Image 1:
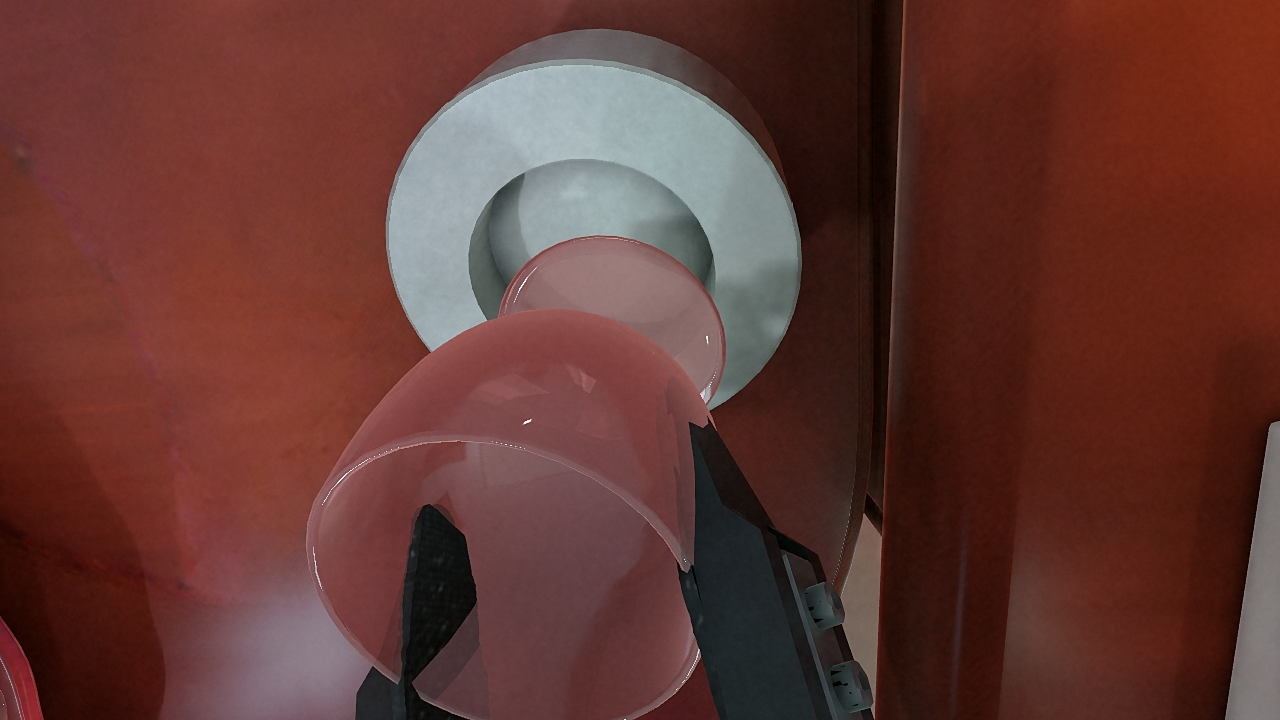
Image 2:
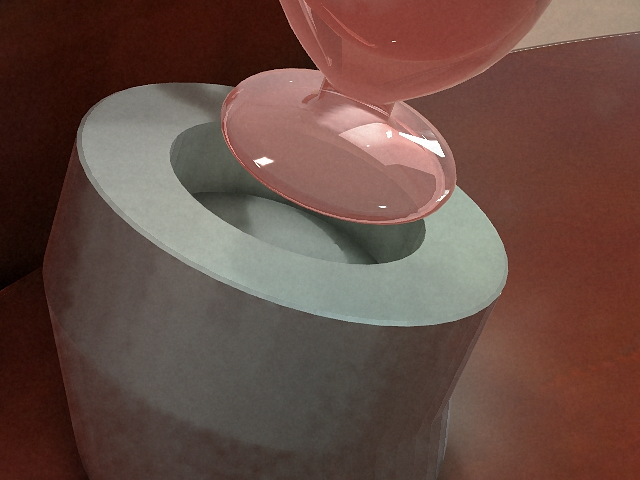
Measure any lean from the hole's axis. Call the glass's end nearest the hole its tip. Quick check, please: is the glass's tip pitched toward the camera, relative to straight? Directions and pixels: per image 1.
No
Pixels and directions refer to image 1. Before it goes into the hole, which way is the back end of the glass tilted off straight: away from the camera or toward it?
The back end is tilted 6° toward the camera.
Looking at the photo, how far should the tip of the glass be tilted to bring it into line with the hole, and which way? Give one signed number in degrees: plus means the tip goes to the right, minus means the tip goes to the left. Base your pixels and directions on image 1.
-6°
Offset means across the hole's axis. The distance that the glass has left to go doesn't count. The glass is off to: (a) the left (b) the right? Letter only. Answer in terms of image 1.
b
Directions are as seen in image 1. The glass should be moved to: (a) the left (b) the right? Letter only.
a
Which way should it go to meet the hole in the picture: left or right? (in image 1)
Left
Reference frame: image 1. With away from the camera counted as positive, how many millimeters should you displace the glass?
-13.7 mm
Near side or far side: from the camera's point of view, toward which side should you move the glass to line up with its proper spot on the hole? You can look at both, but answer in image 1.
Near side
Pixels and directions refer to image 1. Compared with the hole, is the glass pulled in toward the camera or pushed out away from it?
Pushed out
